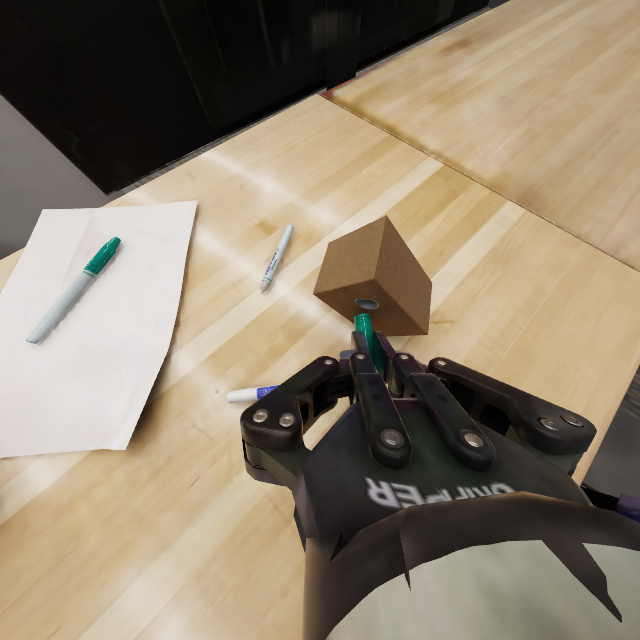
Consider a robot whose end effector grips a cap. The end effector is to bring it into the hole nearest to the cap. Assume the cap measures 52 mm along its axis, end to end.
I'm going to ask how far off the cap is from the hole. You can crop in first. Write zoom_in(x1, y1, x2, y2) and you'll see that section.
zoom_in(320, 270, 420, 370)
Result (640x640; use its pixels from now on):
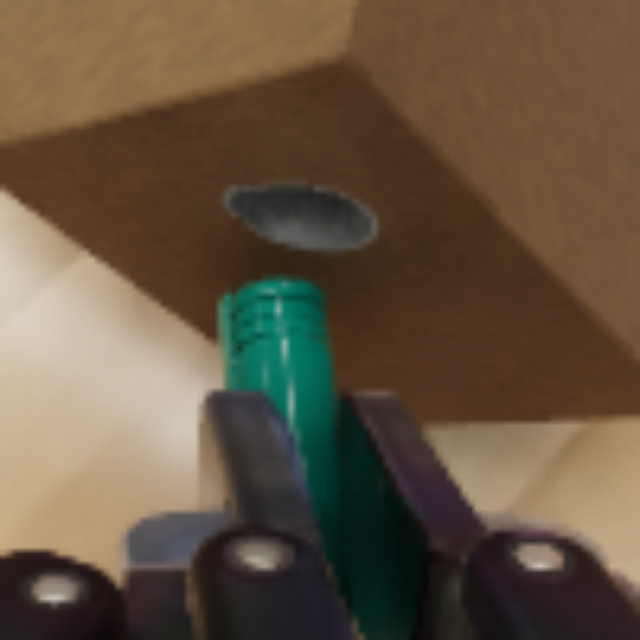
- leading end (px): (270, 297)
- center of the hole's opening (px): (299, 216)
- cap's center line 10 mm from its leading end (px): (278, 370)
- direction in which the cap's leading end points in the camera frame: [-0.02, -0.91, 0.42]
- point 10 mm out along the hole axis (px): (283, 291)
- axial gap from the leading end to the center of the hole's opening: 5 mm
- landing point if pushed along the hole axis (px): (277, 265)
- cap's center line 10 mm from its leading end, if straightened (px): (255, 369)

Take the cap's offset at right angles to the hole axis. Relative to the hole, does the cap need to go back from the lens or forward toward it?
Forward toward the lens, 14 mm.

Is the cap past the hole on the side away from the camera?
Yes

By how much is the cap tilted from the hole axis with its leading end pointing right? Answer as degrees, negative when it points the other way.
-16

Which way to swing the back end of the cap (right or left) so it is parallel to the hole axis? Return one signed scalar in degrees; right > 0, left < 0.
-16

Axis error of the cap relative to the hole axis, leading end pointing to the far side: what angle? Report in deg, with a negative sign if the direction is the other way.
+2

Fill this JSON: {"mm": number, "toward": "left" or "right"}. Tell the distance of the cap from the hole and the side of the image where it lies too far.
{"mm": 1, "toward": "left"}

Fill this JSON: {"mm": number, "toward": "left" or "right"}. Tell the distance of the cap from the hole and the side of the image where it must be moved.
{"mm": 1, "toward": "right"}
